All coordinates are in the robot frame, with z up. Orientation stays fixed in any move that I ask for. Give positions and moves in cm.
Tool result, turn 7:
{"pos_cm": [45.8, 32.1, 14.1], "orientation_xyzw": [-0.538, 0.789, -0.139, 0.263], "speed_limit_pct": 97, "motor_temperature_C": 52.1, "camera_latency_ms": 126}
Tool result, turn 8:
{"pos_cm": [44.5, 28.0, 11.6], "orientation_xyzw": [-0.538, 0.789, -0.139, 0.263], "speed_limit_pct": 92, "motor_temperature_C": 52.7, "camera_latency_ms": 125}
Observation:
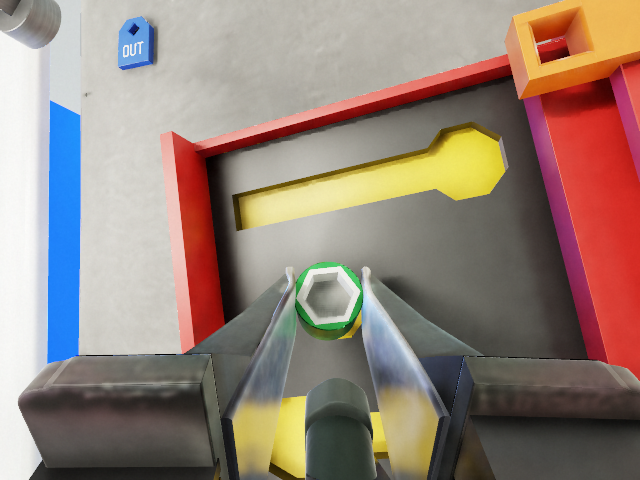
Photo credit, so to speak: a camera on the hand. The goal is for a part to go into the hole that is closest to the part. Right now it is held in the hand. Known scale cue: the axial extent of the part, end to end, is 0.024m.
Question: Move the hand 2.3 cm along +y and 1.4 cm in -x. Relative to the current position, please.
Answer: [-1.4, 2.3, 0.0]
